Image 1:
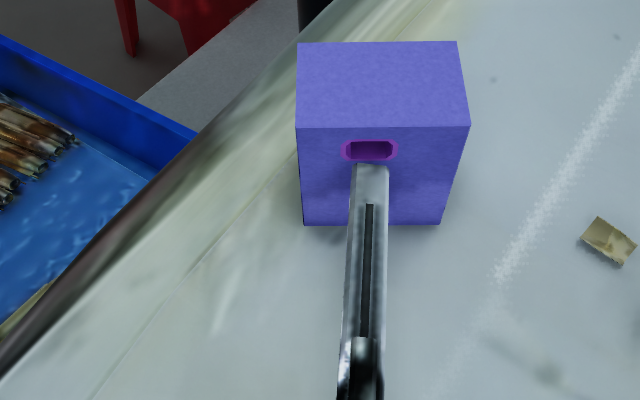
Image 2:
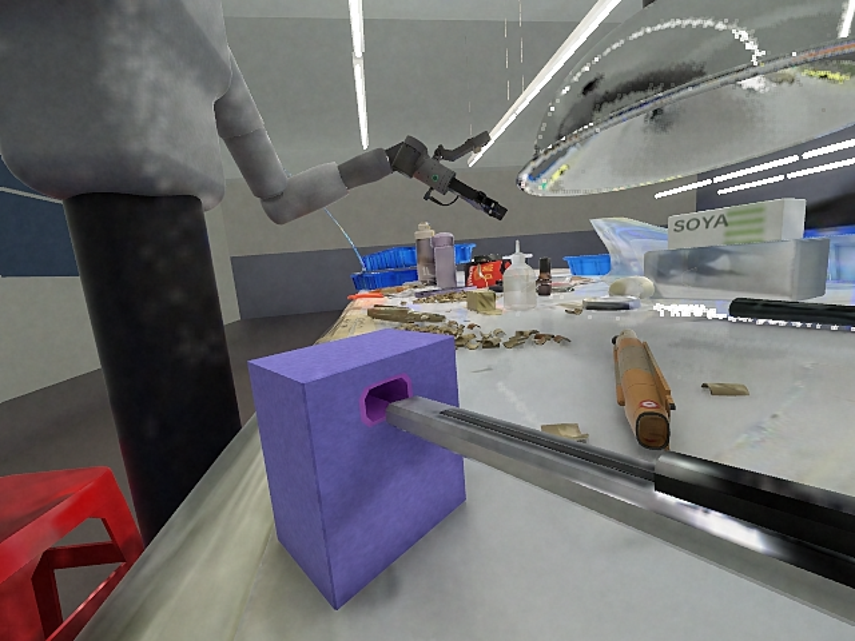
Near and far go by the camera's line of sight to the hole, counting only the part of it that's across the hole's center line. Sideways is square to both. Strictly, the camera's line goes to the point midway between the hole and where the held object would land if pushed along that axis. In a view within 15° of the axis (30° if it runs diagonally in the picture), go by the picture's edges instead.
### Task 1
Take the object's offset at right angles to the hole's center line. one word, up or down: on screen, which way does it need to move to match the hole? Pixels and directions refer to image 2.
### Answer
up

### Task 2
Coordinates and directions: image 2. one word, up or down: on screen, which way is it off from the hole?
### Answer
down

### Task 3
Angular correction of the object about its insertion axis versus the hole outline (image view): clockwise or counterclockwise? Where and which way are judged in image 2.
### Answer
counterclockwise

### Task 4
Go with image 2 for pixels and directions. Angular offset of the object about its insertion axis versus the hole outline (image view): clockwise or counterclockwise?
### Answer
clockwise

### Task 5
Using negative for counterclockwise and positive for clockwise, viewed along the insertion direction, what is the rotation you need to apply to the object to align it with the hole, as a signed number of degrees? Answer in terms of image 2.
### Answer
-5°

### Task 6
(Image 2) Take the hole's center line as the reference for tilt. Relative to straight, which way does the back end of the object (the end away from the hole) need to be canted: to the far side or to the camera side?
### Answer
Far side

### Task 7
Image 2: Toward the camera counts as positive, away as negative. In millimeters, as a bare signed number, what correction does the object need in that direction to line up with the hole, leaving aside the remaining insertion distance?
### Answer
1

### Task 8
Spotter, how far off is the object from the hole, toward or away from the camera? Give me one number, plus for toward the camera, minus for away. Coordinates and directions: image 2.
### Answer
-1 mm
